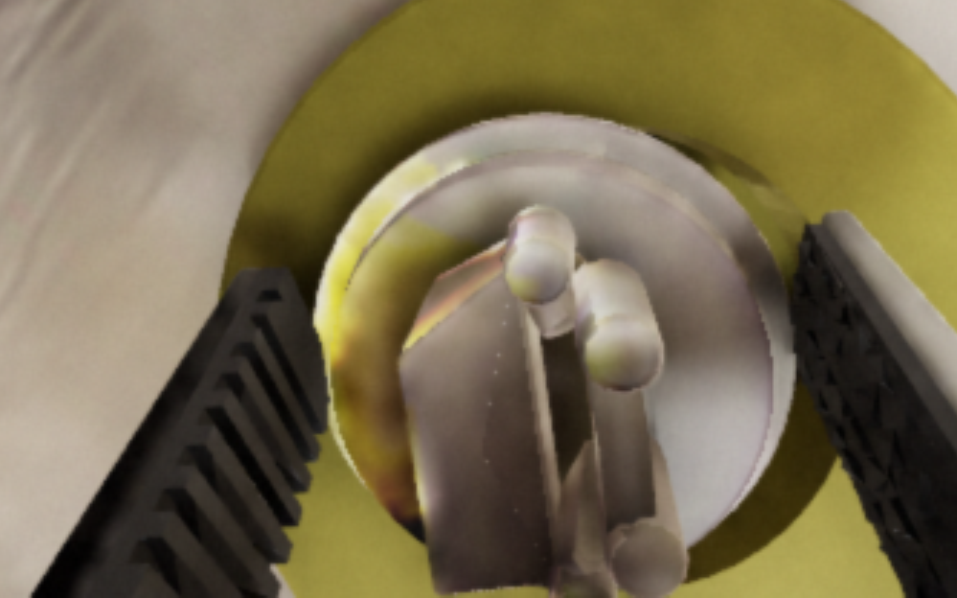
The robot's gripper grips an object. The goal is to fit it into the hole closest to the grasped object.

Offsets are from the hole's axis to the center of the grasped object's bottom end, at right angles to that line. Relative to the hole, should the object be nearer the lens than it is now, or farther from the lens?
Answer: Farther

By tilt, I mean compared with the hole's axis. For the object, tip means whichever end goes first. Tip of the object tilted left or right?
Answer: Right

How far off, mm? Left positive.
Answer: 10.1 mm

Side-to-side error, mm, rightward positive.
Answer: -10.1 mm

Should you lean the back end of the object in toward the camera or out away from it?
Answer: toward

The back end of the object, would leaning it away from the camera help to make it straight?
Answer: No

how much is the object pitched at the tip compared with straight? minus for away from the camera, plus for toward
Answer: +6.1°
